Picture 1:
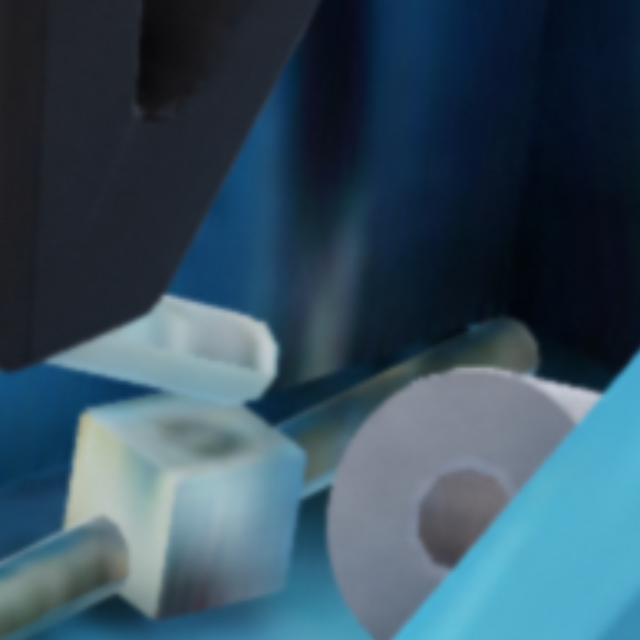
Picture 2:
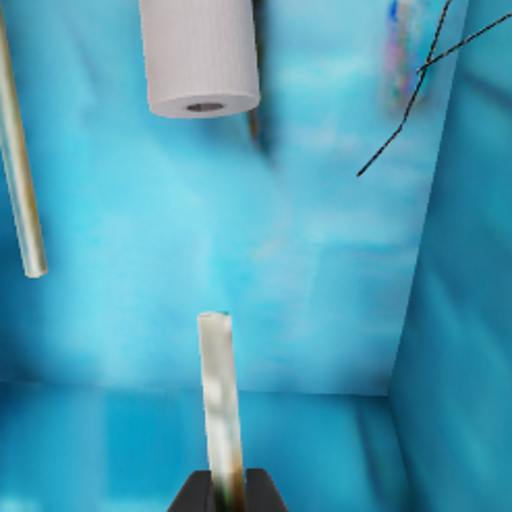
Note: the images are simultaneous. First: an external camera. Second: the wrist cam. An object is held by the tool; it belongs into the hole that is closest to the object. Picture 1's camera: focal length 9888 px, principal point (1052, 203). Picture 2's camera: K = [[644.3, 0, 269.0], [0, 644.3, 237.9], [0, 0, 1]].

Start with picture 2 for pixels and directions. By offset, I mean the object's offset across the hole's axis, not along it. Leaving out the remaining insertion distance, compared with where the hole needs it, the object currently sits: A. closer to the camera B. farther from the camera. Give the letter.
A
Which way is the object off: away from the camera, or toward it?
toward
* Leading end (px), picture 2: (213, 312)
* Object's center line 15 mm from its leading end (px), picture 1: (121, 332)
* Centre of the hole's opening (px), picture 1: (465, 521)
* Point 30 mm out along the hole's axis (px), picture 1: (248, 477)
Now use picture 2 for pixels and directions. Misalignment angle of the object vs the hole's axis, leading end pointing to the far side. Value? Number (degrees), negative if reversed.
+0.3
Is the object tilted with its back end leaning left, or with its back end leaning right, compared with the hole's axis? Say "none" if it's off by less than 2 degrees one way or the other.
none
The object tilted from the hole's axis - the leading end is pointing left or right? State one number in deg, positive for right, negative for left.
+0.4
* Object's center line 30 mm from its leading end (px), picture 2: (229, 503)
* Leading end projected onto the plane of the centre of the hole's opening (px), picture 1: (484, 415)
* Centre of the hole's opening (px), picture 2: (205, 107)
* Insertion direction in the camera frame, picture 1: [0.36, 0.11, 0.93]
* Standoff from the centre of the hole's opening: 33.7 mm
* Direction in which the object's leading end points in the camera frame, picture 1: [0.36, 0.12, 0.93]
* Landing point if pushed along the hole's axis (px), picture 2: (194, 99)
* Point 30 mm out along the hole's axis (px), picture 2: (220, 285)
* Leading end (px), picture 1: (240, 360)
